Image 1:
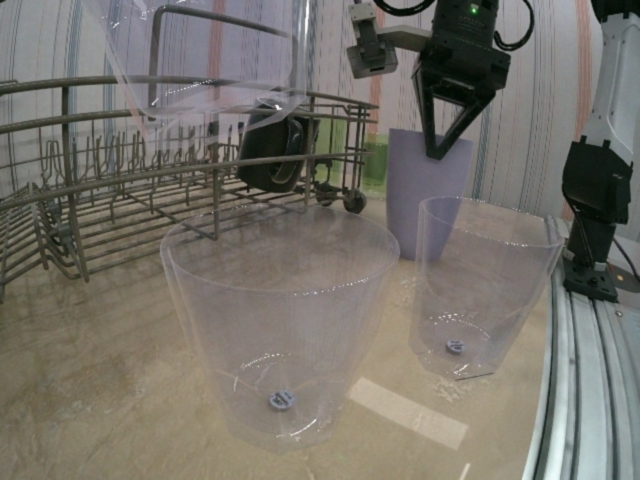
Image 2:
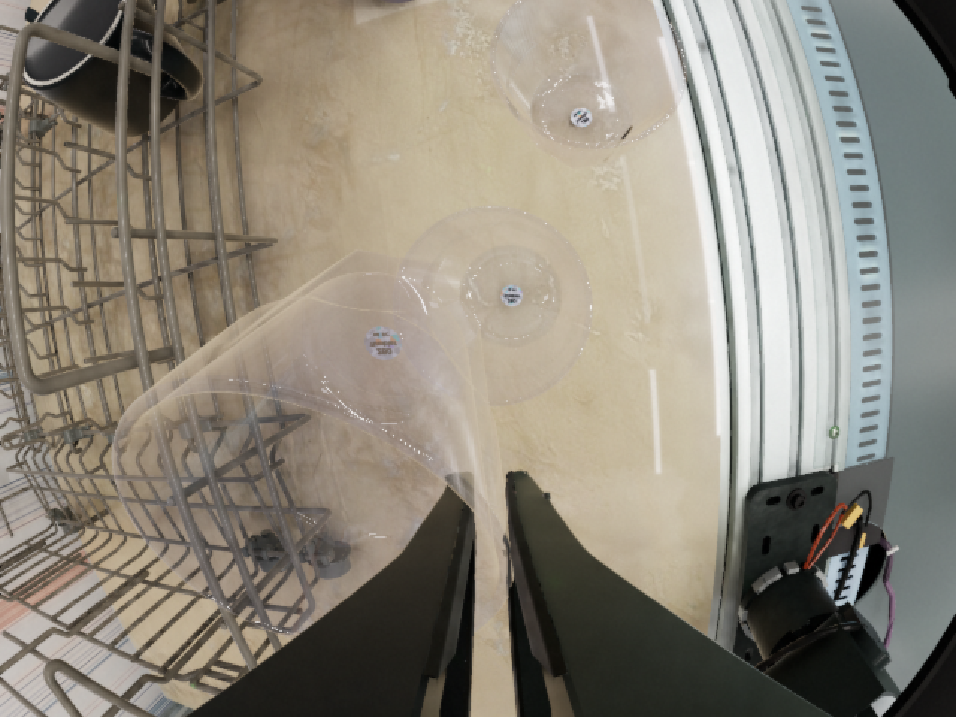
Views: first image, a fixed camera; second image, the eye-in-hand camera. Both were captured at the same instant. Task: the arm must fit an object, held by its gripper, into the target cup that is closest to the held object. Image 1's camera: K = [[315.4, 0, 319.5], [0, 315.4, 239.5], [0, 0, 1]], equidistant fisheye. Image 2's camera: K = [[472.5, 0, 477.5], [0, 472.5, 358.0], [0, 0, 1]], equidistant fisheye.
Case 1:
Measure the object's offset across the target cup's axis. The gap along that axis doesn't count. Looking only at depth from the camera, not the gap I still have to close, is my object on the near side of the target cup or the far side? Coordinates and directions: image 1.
It's on the far side.

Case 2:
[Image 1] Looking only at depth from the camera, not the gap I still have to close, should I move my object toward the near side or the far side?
Toward the near side.

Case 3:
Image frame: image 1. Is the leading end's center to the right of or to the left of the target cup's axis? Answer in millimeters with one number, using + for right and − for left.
-20.9

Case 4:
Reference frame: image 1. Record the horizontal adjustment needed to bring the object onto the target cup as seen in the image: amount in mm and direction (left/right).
20.9 mm right

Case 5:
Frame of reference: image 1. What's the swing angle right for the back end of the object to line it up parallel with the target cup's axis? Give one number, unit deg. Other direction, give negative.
13

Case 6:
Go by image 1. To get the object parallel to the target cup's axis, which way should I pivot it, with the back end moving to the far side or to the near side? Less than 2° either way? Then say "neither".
Far side

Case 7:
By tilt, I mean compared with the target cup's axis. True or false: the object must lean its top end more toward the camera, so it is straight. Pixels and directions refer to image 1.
False
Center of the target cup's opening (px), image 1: (279, 232)
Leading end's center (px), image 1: (222, 115)
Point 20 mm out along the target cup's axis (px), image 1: (280, 175)
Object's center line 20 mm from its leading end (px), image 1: (210, 65)
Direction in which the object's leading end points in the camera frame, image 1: [0.11, 0.76, 0.63]
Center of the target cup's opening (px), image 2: (489, 307)
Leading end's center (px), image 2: (385, 338)
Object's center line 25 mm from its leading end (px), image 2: (367, 379)
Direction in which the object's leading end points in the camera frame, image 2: [0.04, -0.51, 0.86]
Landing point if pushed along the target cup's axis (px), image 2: (420, 324)
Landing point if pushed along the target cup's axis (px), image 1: (224, 216)
